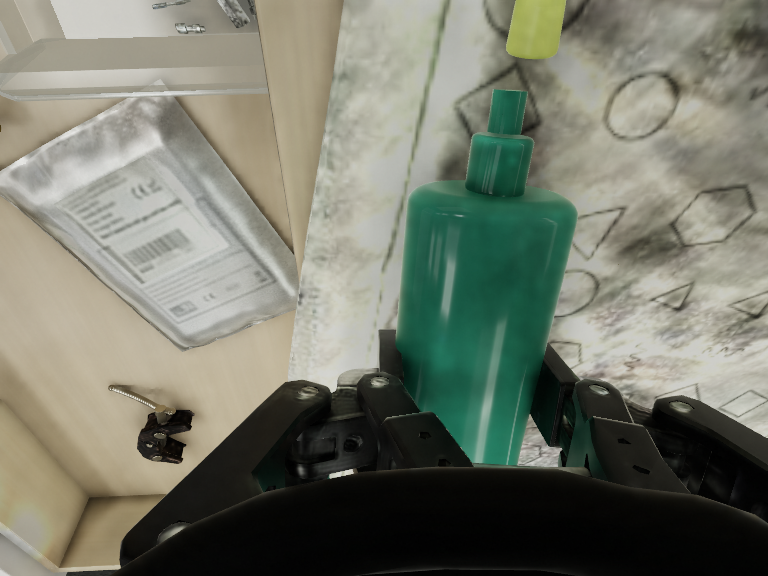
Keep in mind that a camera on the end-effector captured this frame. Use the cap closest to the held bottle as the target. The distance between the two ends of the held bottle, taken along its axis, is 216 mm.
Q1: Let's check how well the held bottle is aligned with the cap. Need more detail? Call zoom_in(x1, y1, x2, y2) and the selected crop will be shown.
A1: zoom_in(420, 0, 630, 210)
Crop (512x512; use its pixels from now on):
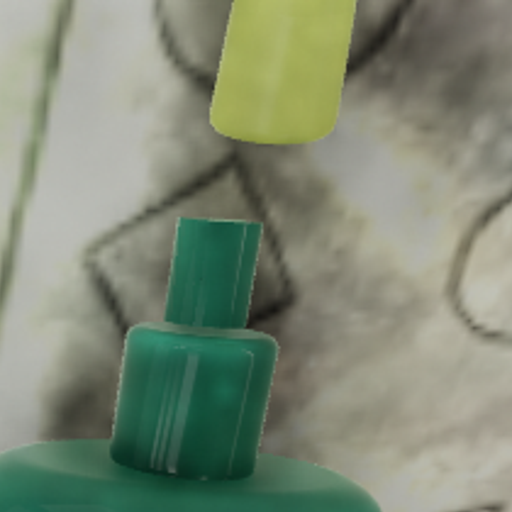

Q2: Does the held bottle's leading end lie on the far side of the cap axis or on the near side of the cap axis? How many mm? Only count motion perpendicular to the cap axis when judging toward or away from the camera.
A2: Far side, 0.2 mm

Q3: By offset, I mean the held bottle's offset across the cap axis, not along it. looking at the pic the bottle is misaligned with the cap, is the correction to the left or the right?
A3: to the right

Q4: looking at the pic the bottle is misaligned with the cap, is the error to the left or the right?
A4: to the left

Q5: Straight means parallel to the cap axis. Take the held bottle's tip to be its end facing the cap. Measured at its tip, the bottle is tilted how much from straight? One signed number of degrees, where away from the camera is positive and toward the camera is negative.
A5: +16°

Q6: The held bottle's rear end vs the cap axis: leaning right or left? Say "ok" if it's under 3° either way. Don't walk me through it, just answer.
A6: ok

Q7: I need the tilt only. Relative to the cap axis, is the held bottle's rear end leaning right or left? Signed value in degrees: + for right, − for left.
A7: 1

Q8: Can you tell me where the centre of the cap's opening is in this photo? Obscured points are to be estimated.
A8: (270, 129)

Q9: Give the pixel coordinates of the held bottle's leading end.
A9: (220, 220)

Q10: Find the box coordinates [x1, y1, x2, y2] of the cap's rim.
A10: [219, 116, 322, 143]

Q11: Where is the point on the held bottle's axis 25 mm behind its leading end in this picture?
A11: (182, 461)

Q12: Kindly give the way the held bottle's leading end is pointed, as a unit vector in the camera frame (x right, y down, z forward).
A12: [0.06, -0.90, -0.43]

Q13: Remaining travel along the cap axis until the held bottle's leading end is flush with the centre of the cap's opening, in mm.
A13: 8.8 mm

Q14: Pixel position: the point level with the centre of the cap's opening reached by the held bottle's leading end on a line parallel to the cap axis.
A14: (236, 126)
